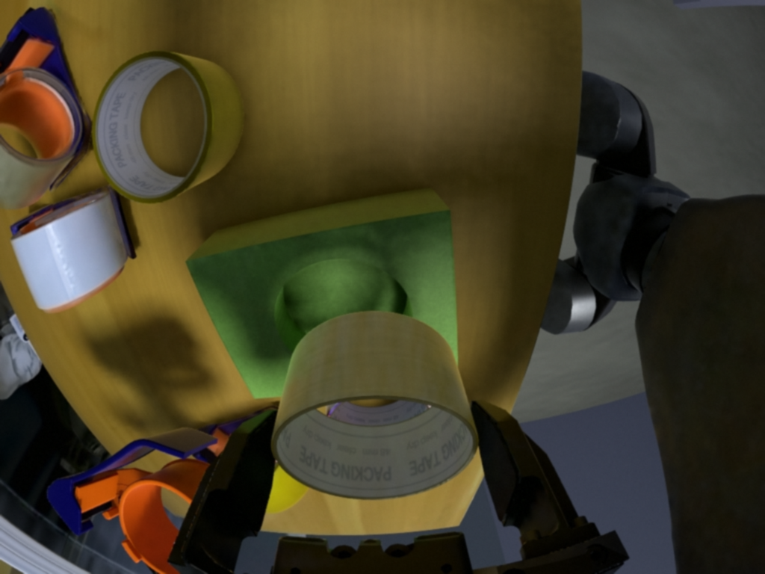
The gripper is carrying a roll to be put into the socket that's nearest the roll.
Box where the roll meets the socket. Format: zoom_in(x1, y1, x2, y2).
zoom_in(160, 130, 520, 490)
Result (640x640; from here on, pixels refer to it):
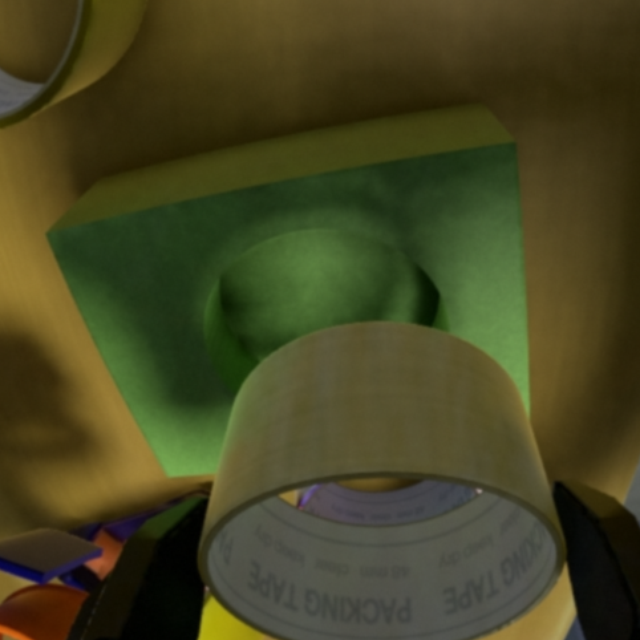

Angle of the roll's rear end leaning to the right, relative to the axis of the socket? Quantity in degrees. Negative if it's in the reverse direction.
-1.1

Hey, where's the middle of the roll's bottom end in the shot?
(378, 443)

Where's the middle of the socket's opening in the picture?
(325, 342)

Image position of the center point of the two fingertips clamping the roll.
(378, 496)

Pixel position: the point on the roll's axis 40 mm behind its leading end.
(382, 569)

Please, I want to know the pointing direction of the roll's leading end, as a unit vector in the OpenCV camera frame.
[-0.04, -0.50, 0.87]

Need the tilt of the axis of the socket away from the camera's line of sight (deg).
36.2°

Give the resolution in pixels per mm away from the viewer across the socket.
2.5

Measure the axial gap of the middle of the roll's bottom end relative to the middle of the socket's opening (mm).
45.4 mm

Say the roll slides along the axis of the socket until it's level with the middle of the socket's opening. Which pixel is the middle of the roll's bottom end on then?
(373, 343)
